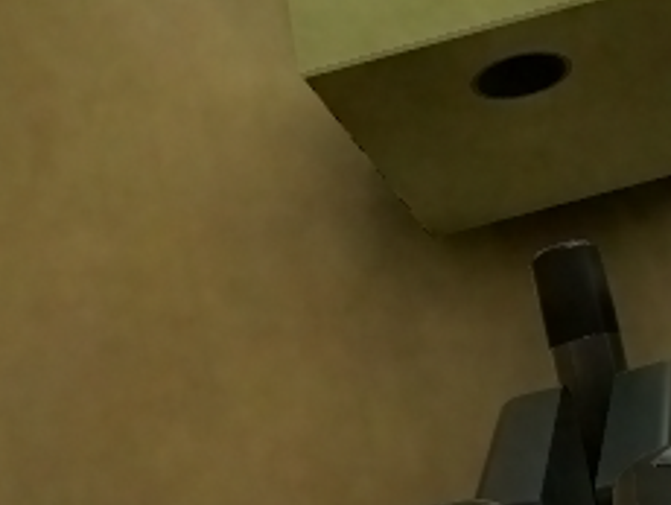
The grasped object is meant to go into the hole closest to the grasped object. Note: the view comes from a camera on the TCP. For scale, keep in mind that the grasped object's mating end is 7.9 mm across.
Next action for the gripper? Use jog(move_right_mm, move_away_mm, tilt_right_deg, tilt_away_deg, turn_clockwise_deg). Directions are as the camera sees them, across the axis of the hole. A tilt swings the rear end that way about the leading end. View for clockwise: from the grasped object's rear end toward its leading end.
jog(-0.1, -0.4, 0, -6, 0)
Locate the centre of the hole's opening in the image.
(521, 76)
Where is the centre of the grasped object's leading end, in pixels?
(563, 248)
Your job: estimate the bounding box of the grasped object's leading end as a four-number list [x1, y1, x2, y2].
[527, 237, 598, 259]
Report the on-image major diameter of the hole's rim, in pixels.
92
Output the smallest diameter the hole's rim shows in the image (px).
39
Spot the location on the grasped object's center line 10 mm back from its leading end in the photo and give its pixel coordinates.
(584, 338)
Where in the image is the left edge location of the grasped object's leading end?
(527, 257)
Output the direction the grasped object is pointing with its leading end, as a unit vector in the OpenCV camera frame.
[-0.24, -0.92, 0.32]
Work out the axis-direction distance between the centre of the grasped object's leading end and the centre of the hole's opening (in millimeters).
21.1
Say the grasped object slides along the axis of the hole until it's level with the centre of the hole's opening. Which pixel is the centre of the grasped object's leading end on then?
(522, 77)
